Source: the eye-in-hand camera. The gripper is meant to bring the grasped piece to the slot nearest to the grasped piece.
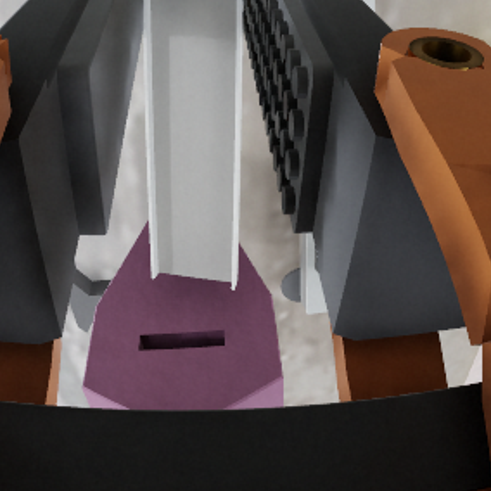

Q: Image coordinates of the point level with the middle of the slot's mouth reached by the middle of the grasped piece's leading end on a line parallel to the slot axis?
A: [201, 323]
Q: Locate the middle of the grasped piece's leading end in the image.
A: [194, 280]
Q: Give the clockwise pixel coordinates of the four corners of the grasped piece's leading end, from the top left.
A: [156, 270], [237, 280], [234, 289], [151, 278]
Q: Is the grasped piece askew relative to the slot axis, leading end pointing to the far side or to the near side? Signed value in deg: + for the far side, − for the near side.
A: -10
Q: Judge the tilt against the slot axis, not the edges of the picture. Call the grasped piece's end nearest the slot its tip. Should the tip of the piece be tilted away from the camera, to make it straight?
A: Yes
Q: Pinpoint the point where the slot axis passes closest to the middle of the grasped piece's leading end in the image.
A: [173, 297]
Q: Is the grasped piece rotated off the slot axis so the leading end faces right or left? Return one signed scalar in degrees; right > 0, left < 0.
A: -7
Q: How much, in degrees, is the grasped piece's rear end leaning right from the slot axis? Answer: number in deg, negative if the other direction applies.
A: 7
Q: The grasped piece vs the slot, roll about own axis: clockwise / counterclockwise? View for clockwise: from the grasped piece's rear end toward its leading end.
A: clockwise
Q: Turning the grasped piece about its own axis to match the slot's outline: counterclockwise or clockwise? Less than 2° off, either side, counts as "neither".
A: counterclockwise
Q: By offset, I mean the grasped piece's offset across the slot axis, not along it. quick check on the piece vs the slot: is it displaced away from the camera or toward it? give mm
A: away from the camera, 4.5 mm
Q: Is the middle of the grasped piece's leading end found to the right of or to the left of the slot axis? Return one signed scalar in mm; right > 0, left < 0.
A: 5.5
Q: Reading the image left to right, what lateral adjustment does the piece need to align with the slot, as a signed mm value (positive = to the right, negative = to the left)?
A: -5.5 mm
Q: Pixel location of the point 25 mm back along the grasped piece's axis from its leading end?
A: [193, 182]
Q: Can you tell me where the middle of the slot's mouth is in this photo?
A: [181, 340]
